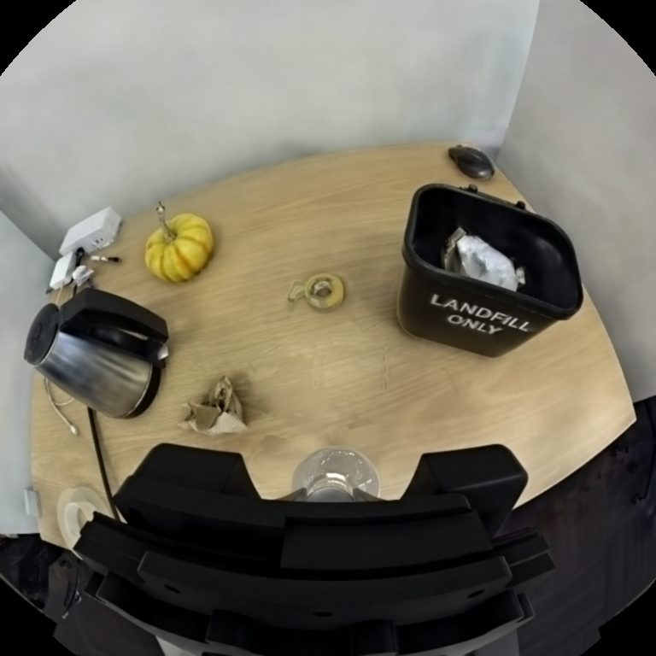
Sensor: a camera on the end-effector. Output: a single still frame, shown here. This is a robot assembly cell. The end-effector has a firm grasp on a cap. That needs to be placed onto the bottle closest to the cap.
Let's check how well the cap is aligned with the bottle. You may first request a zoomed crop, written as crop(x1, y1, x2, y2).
crop(280, 460, 380, 560)
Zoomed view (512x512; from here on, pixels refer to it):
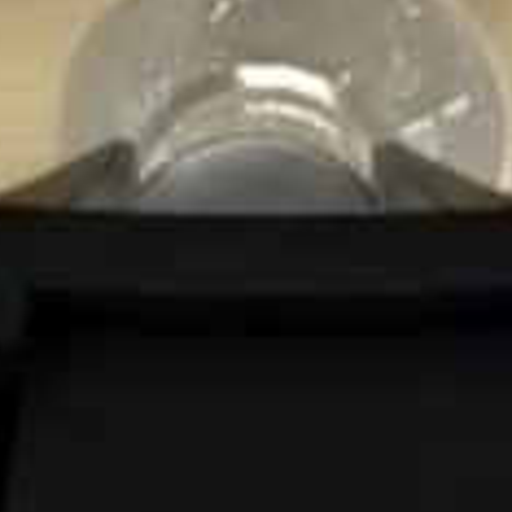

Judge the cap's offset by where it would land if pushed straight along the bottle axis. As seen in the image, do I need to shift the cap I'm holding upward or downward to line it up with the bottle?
upward

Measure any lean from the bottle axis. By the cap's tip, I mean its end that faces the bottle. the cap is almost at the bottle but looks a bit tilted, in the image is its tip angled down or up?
its tip is angled down.

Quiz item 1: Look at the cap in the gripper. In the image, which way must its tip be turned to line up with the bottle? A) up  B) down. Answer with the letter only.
A

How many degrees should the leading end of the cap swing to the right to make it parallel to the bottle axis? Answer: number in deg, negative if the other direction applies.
4
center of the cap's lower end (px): (253, 261)
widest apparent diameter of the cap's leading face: 278 px
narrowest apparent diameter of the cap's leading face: 256 px
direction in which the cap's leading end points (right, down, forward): [0.01, 0.53, 0.85]
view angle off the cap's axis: 5°
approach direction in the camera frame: [0.08, 0.41, 0.91]

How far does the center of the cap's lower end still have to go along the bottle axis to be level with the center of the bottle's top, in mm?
Unclear when looking along the axis: roughly 0 to 14 mm. A look from the side would help.
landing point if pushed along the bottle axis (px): (255, 256)
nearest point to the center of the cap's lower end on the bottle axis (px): (253, 215)
